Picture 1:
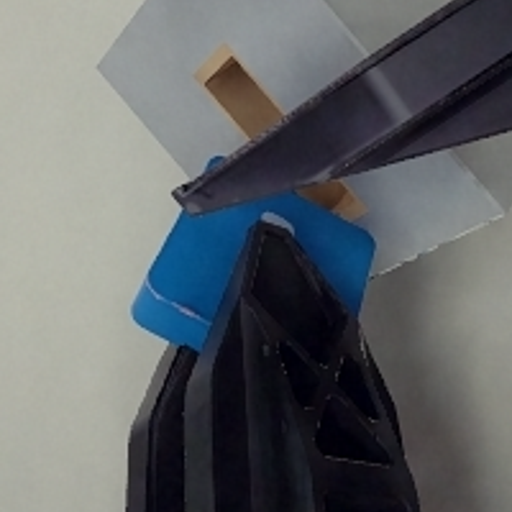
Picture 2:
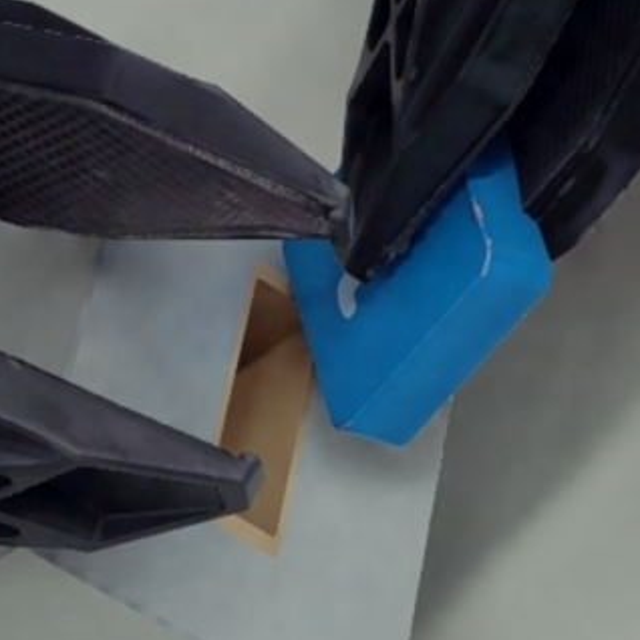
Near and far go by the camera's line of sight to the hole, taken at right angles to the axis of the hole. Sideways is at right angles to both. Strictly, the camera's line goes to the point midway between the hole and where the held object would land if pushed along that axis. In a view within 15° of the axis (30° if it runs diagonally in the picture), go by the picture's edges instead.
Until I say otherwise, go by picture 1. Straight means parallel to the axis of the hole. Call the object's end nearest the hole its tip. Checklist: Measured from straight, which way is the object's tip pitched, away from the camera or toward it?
The tip is pitched 5° away from the camera.
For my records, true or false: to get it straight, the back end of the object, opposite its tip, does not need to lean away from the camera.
False
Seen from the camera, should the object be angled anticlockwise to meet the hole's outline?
No
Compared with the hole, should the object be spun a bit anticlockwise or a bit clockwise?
clockwise
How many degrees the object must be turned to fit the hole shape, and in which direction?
16° clockwise
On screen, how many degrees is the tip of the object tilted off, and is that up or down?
15°, up
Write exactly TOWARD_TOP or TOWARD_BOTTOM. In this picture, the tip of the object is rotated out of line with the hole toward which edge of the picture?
TOWARD_TOP
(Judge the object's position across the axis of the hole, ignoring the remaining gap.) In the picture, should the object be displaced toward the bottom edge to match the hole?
No
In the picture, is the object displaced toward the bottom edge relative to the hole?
Yes
